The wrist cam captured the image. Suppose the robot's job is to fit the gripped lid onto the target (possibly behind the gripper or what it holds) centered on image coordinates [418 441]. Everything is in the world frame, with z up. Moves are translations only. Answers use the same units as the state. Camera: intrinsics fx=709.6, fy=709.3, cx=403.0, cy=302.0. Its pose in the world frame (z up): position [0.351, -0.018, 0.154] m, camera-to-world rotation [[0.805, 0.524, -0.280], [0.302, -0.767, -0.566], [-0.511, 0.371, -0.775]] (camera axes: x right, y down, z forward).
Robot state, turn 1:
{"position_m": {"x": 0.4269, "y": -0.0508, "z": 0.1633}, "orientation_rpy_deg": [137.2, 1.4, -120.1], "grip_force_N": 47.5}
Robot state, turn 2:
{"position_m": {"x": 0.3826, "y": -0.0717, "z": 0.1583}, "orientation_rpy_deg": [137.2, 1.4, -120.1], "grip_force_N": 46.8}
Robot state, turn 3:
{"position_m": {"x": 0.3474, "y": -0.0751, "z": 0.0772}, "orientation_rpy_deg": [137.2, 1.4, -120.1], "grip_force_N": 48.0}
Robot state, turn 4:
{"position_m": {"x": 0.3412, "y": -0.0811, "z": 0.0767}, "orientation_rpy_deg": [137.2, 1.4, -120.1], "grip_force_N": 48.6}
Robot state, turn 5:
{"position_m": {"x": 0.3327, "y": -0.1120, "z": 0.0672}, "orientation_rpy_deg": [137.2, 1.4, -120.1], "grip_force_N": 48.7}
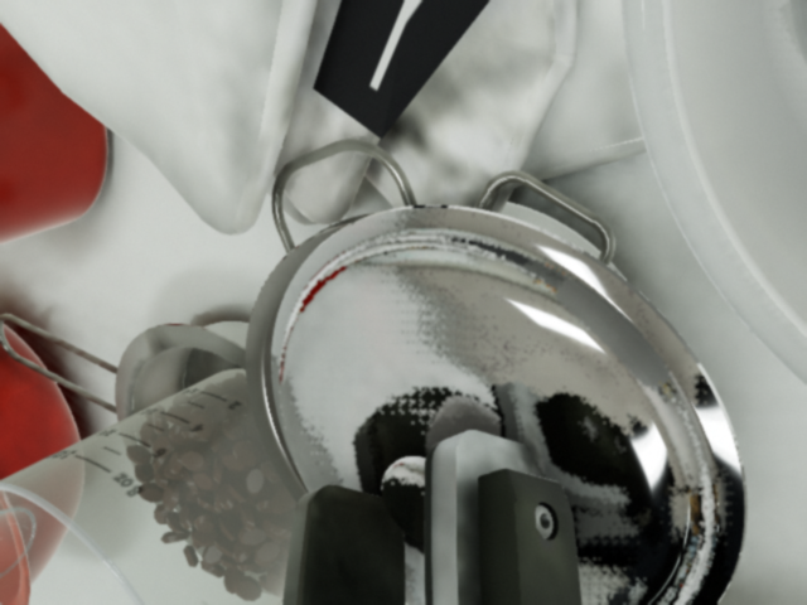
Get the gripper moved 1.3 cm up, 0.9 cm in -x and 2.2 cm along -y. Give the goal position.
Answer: {"x": 0.3237, "y": -0.1340, "z": 0.0802}

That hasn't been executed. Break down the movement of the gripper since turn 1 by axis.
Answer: {"x": -0.0942, "y": -0.0612, "z": -0.0961}

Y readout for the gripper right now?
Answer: -0.1120
